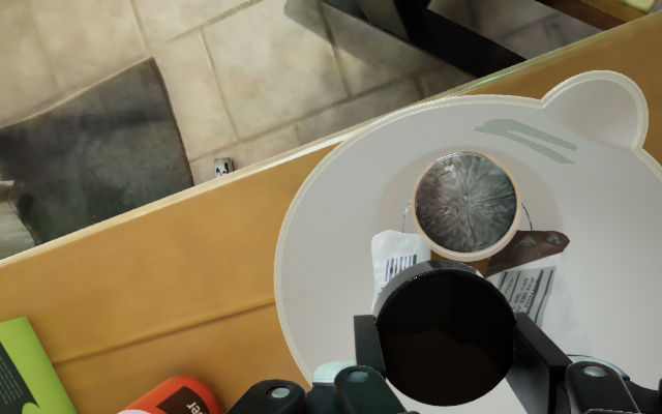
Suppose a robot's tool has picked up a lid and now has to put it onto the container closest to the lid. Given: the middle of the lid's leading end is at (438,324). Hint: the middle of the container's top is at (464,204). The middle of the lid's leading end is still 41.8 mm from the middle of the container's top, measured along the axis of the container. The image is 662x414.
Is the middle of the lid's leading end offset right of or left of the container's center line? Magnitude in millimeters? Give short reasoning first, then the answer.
Leading end at (438,324), container at (464,204)
Gap along the axis ≈ 41.8 mm
Pushed straight on, it lands at (442,290)
Its miss has a component of 19.3 px left
Scale that way ≈ 2.53 px/mm
Offset = 19.3 / 2.53 = 7.6 mm
So: 7.6 mm left
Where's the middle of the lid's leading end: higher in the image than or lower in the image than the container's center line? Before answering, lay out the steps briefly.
Leading end at (438,324), container at (464,204)
Gap along the axis ≈ 41.8 mm
Pushed straight on, it lands at (442,290)
Its miss has a component of 86.1 px down in the image
Scale that way ≈ 2.42 px/mm
Offset = 86.1 / 2.42 = 35.6 mm
So: Lower
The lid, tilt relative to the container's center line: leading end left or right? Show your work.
Leading end at (438,324)
10 mm back along its center line: (444,337)
If it were straight, that would be at (436,335)
The difference has a component of 7.7 px right
At about 3.3 px/mm, that's 7.7 / 3.3 = 2.3 mm
Its tail end leans asin(2.3 / 10) = 13° that way, so its leading end points left
So: Left
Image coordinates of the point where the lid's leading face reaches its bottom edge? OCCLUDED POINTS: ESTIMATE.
(436,387)
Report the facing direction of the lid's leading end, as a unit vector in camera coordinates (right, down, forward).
[0.02, -0.14, 0.99]
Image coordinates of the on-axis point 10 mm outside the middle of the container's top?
(464,207)
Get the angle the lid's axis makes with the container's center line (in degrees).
14
